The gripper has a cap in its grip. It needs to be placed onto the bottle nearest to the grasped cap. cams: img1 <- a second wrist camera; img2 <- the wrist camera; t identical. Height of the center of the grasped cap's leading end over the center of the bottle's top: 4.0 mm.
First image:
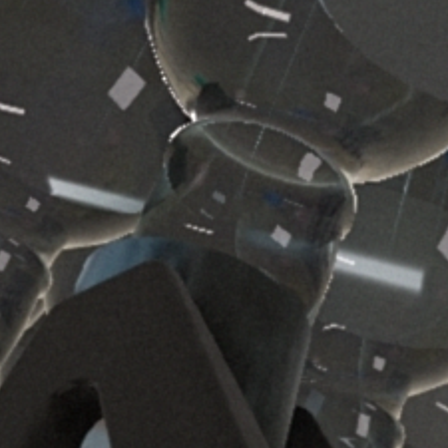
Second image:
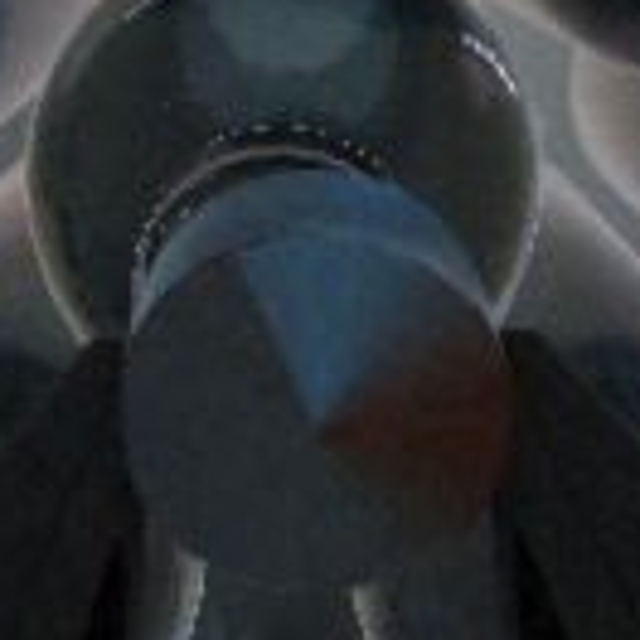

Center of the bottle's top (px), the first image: (216, 293)
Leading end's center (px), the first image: (195, 308)
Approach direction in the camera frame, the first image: [0.33, -0.73, 0.60]
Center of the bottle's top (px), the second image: (277, 318)
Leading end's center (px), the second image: (313, 337)
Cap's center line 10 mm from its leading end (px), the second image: (314, 387)
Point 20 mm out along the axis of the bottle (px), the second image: (274, 400)
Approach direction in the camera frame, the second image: [-0.02, -0.07, 1.00]
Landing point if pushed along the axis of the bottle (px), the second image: (312, 323)
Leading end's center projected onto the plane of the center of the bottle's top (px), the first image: (206, 280)

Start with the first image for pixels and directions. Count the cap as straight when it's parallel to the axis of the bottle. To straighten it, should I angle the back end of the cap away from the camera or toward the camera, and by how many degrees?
Away from the camera, 3 degrees

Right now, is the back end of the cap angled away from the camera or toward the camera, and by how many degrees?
Toward the camera, 3 degrees

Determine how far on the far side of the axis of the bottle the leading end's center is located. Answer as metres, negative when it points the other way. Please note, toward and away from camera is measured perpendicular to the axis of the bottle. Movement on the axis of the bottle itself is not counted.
-0.0024

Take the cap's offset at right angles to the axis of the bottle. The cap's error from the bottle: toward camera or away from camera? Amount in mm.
Toward camera, 2.4 mm.

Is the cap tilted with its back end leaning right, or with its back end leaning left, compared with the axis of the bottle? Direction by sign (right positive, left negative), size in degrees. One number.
3

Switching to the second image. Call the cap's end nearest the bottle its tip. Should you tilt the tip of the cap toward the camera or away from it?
away

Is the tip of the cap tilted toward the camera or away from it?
toward
